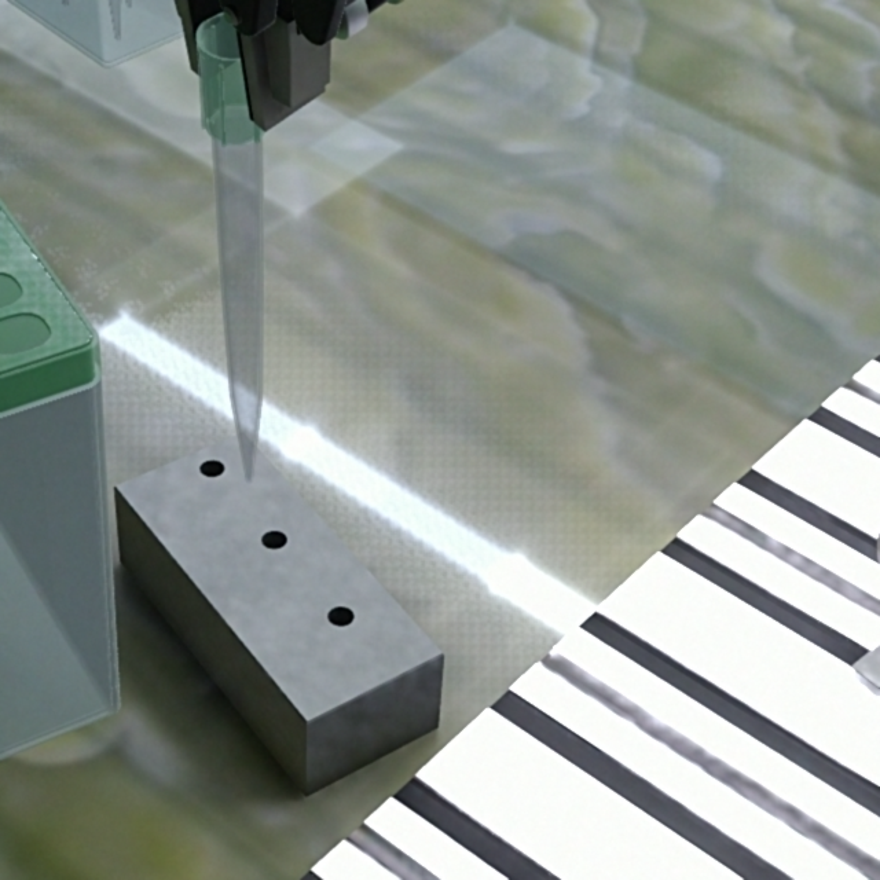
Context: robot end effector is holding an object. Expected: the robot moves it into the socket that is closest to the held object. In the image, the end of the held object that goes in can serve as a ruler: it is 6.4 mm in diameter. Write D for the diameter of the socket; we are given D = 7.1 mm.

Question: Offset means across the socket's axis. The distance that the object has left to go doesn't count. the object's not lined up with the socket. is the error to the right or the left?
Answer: to the left
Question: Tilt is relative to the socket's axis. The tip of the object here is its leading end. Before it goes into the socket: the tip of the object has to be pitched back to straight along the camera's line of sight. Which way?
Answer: Toward the lens
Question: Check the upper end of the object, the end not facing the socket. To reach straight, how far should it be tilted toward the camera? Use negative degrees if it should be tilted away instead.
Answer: -9°
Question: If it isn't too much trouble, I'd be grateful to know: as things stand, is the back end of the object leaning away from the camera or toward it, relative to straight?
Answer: Toward
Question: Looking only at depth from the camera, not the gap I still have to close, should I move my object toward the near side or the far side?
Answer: Toward the far side.
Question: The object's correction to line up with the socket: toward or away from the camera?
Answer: Away
